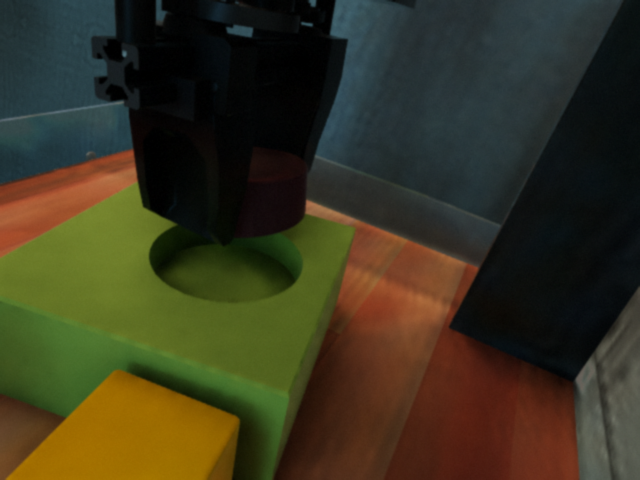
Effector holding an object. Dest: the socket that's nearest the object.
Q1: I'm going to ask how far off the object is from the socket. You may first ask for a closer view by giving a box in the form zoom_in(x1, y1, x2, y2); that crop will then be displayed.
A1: zoom_in(90, 90, 380, 380)
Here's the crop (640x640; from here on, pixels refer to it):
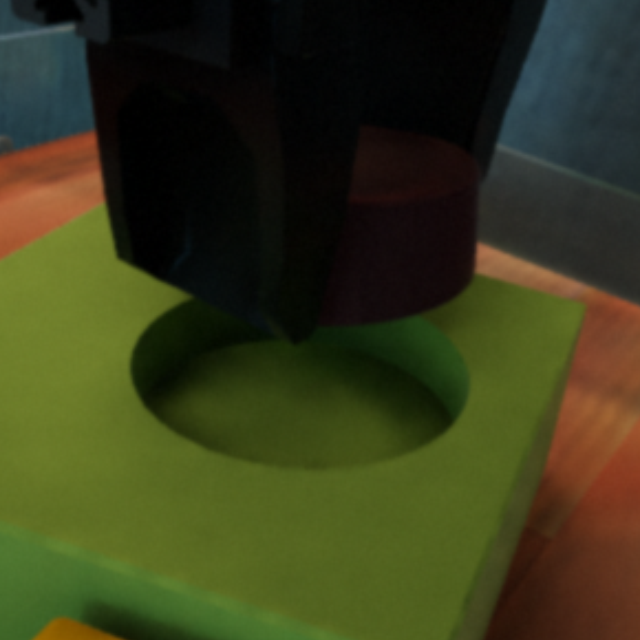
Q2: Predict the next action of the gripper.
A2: Tilt the object's upper end 6 degrees right and 6 degrees closer to the camera, pivoting on its leading end. Shift the object 2 mm left and 21 mm closer to the camera. Then push it straight in.
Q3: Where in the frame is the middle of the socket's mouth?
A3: (307, 362)
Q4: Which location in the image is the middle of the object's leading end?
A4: (334, 269)
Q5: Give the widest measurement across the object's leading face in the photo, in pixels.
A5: 289 px
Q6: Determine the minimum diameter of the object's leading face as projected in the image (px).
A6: 108 px
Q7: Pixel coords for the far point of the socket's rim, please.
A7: (316, 284)
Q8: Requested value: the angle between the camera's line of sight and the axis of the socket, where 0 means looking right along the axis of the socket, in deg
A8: 57 degrees
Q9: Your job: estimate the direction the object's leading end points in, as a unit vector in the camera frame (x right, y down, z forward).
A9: [-0.06, 0.90, 0.43]
